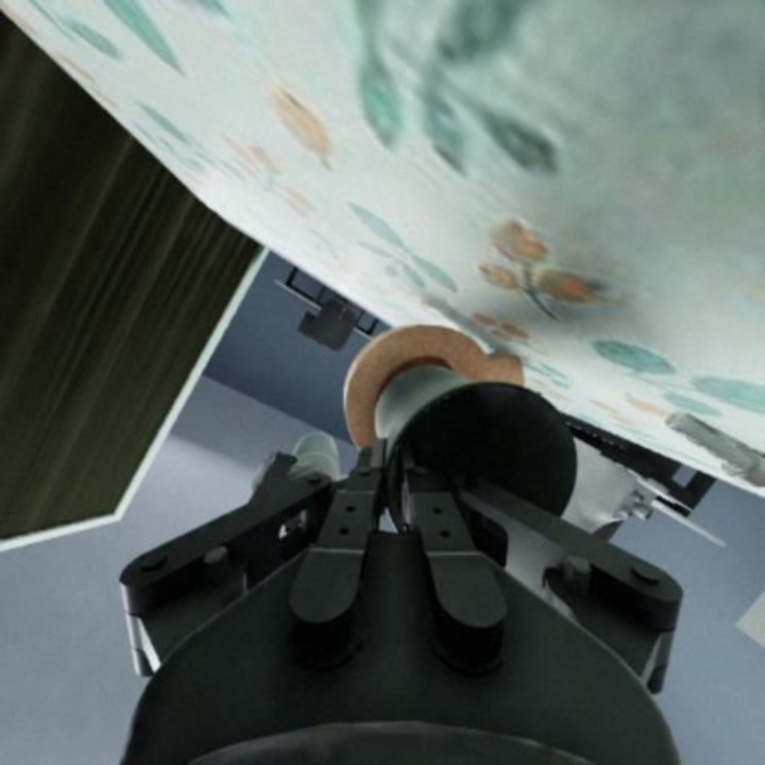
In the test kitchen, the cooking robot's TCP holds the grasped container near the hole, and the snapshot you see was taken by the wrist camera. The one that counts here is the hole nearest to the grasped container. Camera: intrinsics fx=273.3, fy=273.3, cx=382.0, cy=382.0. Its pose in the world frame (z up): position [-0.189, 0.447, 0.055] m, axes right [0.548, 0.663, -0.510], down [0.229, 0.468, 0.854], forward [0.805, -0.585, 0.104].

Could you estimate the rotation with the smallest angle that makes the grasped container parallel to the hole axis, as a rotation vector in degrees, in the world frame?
[0, 0, -4]

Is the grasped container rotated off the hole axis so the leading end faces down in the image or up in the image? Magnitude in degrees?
down, 2.5°

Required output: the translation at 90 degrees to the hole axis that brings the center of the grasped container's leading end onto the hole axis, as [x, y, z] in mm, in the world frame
[1.0, 0.8, -5.3]

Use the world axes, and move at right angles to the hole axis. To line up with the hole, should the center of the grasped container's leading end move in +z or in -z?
-z

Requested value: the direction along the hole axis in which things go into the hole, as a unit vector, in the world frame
[0.63, -0.77, 0.00]

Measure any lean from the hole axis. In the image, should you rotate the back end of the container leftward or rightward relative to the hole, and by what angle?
Rightward, 3.2°

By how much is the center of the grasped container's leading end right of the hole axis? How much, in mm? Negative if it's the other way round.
-4

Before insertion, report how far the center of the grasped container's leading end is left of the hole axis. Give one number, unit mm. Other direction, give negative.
4

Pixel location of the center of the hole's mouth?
x=425, y=406

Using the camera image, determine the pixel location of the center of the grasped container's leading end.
x=426, y=416

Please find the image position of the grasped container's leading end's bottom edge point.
x=425, y=465

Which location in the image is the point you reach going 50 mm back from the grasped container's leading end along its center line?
x=448, y=441

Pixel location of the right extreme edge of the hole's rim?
x=472, y=403

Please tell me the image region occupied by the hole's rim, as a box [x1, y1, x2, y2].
[375, 355, 472, 452]

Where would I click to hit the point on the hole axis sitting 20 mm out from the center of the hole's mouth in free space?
x=433, y=414

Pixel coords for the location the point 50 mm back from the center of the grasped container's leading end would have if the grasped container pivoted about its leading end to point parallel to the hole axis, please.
x=452, y=444

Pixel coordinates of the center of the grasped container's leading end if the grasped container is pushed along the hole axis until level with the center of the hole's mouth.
x=420, y=411
